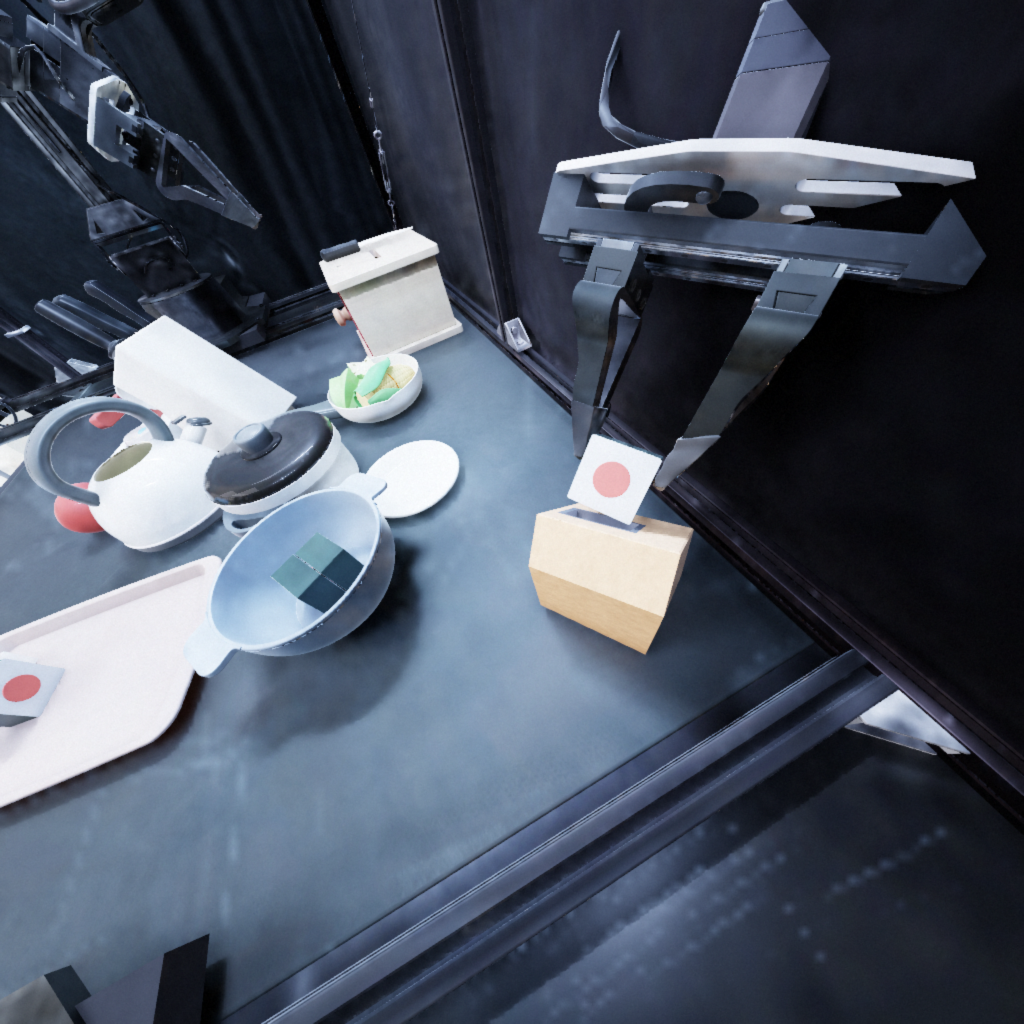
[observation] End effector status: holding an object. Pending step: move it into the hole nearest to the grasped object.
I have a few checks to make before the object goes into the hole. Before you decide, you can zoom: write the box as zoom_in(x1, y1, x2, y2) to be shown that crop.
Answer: zoom_in(530, 400, 680, 550)
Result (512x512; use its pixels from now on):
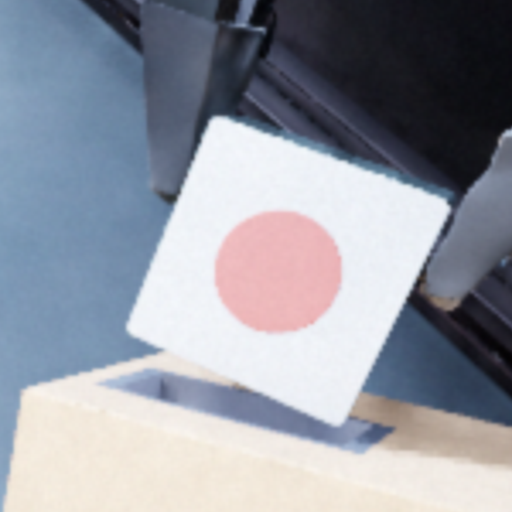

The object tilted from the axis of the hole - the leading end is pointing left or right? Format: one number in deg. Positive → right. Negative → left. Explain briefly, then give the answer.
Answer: Leading end at (242, 366)
30 mm back along its center line: (320, 190)
If it were straight, that would be at (280, 179)
The difference has a component of 41.3 px right
At about 6.77 px/mm, that's 41.3 / 6.77 = 6.1 mm
Its rear end leans asin(6.1 / 30) = 12° that way, so its leading end points left
Final answer: -12

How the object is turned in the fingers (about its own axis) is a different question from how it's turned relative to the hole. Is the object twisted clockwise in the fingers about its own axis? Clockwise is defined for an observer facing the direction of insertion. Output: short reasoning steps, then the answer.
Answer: Across its leading end, its midline runs from (142, 321) to (349, 413)
Square in the fingers, that would run from (144, 320) to (347, 415)
So it's rolled about 5° counterclockwise
Final answer: no

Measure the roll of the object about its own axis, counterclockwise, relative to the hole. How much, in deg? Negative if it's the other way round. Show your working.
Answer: Across its leading end, its midline runs from (142, 321) to (349, 413)
Matched to the hole, that would run from (146, 320) to (346, 416)
So it's rolled about 8° counterclockwise
Final answer: +8

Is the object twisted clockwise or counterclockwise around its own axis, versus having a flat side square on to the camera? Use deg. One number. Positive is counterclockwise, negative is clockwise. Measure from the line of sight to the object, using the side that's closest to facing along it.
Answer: -6

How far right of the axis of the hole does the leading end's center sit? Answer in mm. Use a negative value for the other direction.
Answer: -1.5

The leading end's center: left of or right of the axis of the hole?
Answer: left

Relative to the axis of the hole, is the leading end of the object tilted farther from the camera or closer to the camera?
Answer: farther

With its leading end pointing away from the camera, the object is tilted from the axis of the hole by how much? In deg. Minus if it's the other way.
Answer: +5

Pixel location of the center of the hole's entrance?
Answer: (244, 406)

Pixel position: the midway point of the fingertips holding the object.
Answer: (295, 254)

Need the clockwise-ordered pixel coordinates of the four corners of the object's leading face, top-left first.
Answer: (124, 331), (158, 312), (356, 399), (340, 429)

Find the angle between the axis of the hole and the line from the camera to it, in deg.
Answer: 78 degrees

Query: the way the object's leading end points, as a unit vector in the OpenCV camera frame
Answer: [-0.30, 0.88, 0.36]

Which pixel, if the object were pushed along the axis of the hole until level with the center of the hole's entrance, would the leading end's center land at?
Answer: (234, 403)

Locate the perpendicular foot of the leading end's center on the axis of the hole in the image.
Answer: (251, 368)

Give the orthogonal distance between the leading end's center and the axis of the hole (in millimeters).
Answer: 1.5 mm

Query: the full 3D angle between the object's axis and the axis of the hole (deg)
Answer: 13 degrees
